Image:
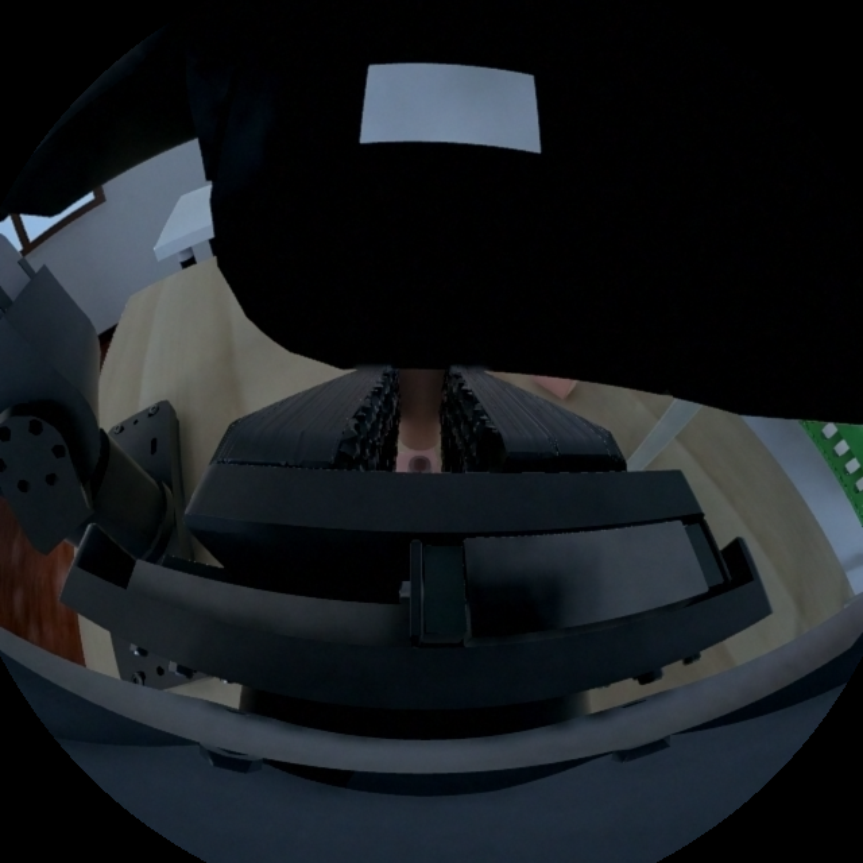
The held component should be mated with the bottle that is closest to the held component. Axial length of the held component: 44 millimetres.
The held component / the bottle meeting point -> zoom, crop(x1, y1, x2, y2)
crop(340, 330, 510, 500)
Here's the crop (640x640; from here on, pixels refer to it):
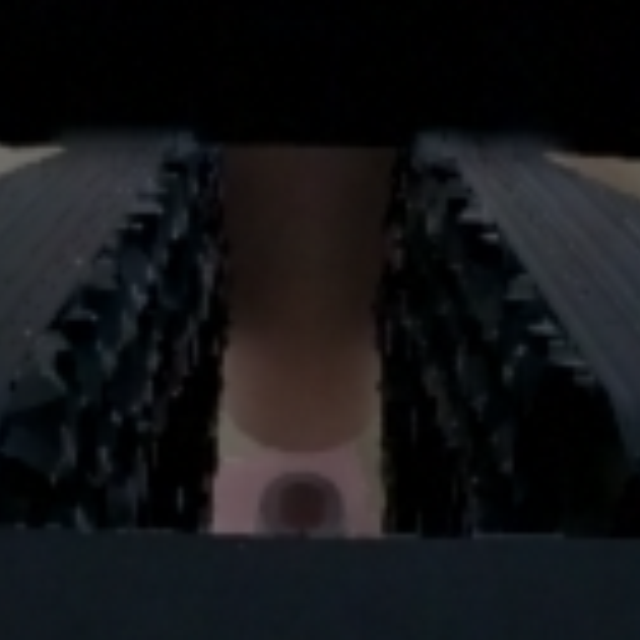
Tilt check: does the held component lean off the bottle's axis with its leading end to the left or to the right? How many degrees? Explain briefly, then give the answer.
Leading end at (302, 384)
30 mm back along its center line: (305, 180)
If it were straight, that would be at (310, 176)
The difference has a component of 4.0 px to the left
At about 11.65 px/mm, that's 4.0 / 11.65 = 0.3 mm
Its top leans asin(0.3 / 30) = 1° that way, so its leading end points to the right
Answer: right, 1°
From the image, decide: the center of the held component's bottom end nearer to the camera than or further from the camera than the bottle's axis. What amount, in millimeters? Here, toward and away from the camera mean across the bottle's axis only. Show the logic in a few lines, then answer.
Leading end at (302, 384), bottle at (301, 506)
Gap along the axis ≈ 20.6 mm
Pushed straight on, it lands at (298, 488)
Its miss has a component of 17.3 px further from the camera
Scale that way ≈ 7.27 px/mm
Offset = 17.3 / 7.27 = 2.4 mm
Answer: further, 2.4 mm
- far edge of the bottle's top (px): (303, 469)
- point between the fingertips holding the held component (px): (307, 136)
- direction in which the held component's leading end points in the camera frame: [-0.04, 0.58, 0.81]
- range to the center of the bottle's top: 14.7 cm
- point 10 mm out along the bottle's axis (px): (303, 459)
